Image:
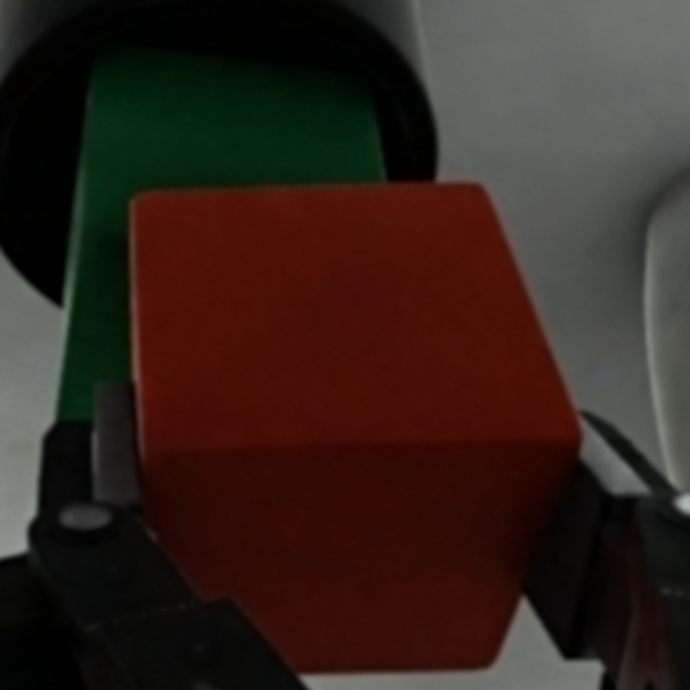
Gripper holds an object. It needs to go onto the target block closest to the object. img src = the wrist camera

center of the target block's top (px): (211,360)
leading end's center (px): (292,316)
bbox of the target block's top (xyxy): [52, 235, 403, 460]
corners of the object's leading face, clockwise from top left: (130,189), (486,177), (425,421), (134,429)
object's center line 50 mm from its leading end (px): (338,576)
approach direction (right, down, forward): [0.05, -0.81, 0.58]
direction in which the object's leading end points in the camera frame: [0.00, -0.74, 0.67]
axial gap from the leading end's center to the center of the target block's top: 4 mm
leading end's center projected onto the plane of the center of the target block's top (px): (290,296)

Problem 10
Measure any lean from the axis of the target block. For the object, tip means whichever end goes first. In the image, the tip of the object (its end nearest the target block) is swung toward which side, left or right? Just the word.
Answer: left

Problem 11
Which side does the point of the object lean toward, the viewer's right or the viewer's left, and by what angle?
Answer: The viewer's left, 3.7°

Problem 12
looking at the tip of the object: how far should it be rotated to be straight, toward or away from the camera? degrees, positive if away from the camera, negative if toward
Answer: -6.1°

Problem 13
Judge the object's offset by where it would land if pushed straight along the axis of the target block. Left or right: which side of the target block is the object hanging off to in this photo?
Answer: right

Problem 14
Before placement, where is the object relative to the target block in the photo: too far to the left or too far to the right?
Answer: It's too far to the right.

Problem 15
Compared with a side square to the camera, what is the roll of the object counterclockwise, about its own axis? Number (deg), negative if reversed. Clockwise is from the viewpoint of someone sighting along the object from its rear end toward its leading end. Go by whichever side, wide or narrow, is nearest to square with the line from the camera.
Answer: -12.7

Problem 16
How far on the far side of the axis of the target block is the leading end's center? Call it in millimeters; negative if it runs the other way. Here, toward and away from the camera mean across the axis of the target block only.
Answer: -14

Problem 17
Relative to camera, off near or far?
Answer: Near

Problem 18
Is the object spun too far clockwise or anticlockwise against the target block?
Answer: anticlockwise

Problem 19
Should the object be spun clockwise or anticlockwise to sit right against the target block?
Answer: clockwise
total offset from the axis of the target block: 19 mm
